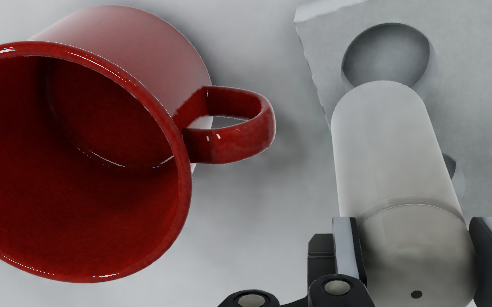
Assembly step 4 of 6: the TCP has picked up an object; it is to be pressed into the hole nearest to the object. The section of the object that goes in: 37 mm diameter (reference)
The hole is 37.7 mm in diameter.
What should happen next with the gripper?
Swing the object's rear end 11.0° to the near side, pivoting on its leading end. Shift the object 8.3 mm right and 14.2 mm to the near side. Then push it straight in.
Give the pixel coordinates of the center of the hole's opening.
[389, 70]
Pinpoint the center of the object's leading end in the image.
[378, 119]
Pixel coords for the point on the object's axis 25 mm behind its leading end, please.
[386, 158]
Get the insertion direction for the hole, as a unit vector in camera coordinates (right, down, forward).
[0.04, -0.47, 0.88]
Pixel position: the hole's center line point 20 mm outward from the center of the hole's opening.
[393, 88]
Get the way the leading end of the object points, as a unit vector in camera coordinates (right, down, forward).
[-0.02, -0.62, 0.78]
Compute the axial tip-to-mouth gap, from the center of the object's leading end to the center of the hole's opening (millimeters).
11.5
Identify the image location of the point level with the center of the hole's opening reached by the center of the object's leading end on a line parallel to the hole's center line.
[376, 108]
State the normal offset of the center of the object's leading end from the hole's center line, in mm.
16.5
